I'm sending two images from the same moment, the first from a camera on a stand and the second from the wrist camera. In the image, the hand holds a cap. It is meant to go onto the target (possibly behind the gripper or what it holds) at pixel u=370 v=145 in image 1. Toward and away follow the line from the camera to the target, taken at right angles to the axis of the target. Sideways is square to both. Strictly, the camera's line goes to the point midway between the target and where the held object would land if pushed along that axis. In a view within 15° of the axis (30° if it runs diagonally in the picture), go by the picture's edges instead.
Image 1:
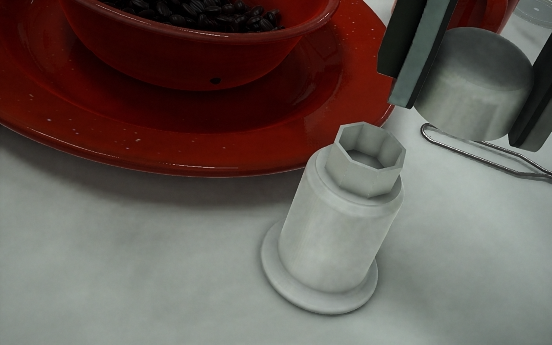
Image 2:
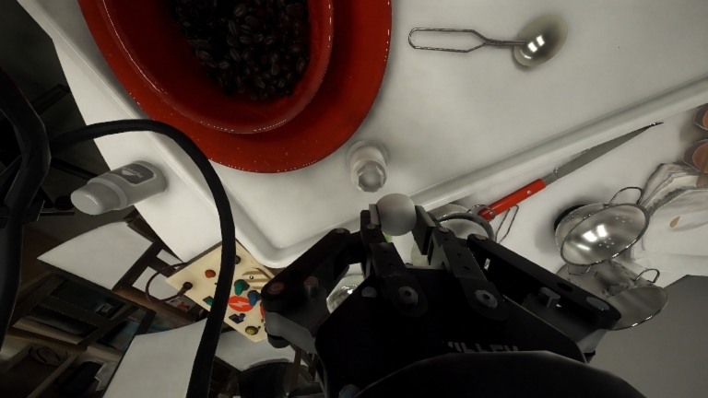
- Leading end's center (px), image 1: (461, 100)
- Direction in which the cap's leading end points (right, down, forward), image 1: [-0.16, 0.64, 0.75]
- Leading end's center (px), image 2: (394, 210)
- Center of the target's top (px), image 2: (370, 181)
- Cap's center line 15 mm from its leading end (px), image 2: (396, 222)
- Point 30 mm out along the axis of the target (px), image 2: (372, 195)
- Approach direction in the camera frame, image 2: [0.00, -0.46, 0.89]
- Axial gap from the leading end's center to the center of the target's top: 34.0 mm
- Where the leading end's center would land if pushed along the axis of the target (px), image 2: (388, 192)
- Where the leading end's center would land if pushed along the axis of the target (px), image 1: (416, 182)

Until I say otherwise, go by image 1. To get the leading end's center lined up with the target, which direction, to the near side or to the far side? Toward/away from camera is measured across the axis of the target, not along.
Far side

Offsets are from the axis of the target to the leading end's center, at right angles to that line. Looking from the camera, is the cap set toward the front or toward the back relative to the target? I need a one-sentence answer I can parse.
It is set toward the front.

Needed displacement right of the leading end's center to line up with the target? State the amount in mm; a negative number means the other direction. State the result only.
-19.0

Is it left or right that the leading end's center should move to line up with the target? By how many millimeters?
Left, 19.0 mm

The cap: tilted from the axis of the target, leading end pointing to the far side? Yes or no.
Yes

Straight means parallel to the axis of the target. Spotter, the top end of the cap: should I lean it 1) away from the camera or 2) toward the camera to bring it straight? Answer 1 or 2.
1
